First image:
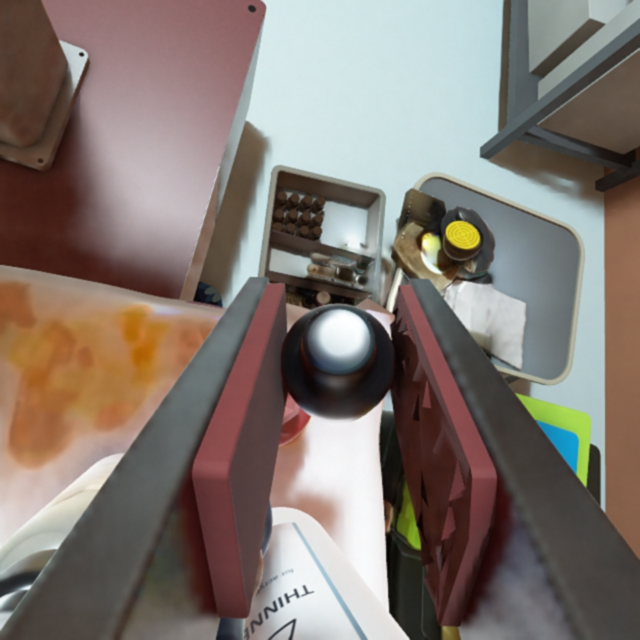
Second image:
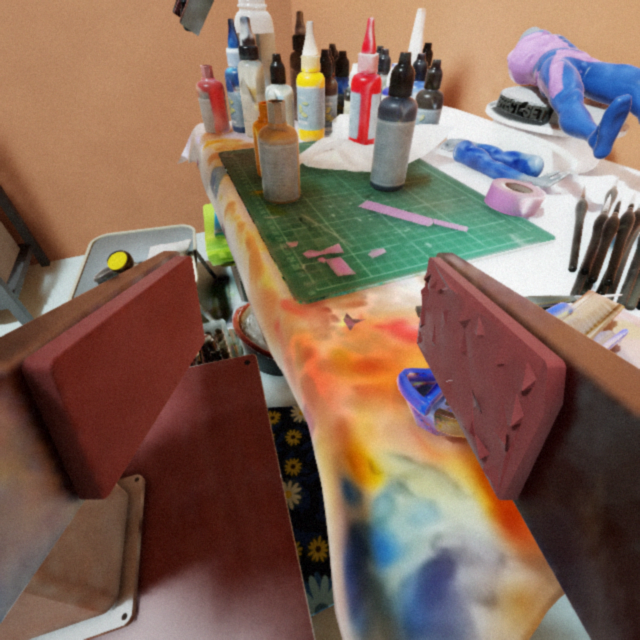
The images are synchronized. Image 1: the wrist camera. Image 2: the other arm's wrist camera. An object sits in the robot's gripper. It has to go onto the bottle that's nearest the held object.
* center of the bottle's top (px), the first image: (276, 398)
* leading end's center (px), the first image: (336, 372)
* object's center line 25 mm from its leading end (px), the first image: (338, 344)
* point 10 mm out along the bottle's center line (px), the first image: (283, 400)
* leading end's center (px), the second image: (192, 27)
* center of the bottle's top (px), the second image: (205, 65)
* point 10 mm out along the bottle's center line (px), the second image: (204, 55)
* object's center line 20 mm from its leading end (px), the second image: (186, 6)
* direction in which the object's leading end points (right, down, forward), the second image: [-0.02, 0.45, 0.89]
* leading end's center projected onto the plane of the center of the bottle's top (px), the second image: (199, 65)
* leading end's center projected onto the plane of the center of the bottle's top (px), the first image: (295, 372)
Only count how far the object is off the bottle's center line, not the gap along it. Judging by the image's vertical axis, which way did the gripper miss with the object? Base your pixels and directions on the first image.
Up
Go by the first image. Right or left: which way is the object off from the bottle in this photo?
It's off to the right.
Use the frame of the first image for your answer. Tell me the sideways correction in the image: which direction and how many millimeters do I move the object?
Left, 5.4 mm
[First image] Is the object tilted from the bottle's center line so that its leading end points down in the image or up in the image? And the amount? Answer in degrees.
down, 9°
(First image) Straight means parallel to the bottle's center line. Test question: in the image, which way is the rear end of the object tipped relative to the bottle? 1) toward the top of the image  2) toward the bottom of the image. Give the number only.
1
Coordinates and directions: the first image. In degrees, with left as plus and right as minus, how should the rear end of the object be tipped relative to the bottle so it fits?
-17°
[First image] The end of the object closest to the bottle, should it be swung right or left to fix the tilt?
It should be swung left.
